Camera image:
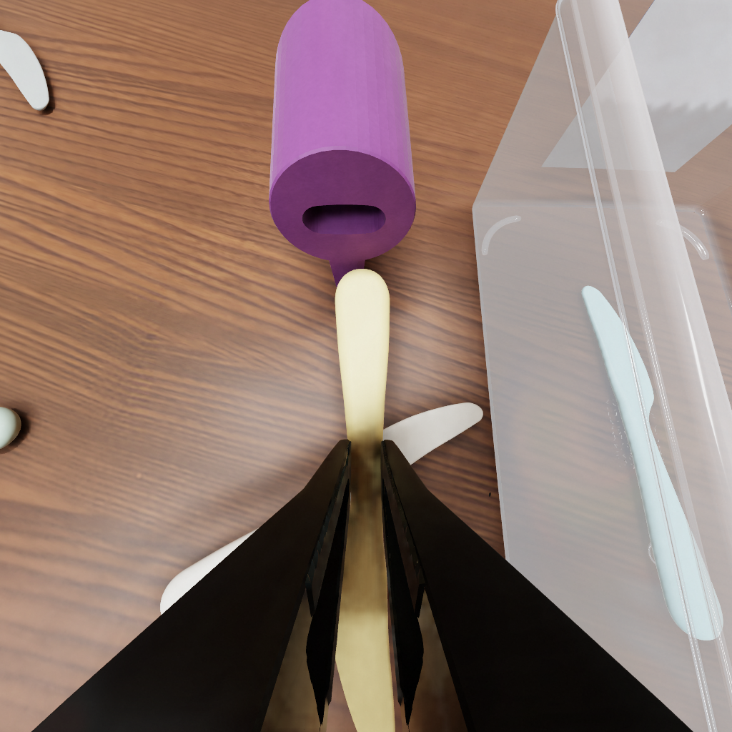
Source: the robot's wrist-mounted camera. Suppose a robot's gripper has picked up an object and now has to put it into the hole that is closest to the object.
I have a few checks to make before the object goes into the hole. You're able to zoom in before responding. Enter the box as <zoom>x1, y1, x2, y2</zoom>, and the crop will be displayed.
<zoom>210, 180, 510, 480</zoom>
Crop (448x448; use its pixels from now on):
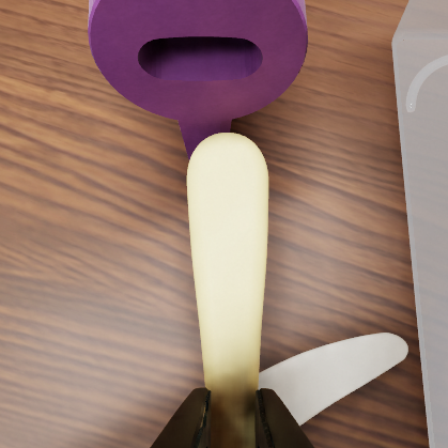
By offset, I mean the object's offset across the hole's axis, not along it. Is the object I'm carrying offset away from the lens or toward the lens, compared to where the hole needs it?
It's offset away from the lens.
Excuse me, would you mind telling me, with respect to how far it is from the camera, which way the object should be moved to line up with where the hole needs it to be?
Nearer the camera
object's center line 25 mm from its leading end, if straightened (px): (229, 219)
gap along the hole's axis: 2 mm
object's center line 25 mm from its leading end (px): (228, 221)
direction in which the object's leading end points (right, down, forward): [-0.03, -0.99, 0.12]
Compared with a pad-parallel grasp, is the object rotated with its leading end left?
yes
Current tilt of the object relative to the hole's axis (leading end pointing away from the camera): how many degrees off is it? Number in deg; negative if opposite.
-5
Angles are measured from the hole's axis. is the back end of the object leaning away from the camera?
yes
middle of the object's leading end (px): (226, 134)
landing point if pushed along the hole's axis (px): (226, 127)
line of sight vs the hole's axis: 49°
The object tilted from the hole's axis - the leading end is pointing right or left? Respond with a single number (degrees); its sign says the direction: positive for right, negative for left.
0
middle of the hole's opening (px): (200, 60)
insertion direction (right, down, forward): [-0.04, -0.98, 0.21]
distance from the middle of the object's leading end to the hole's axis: 26 mm
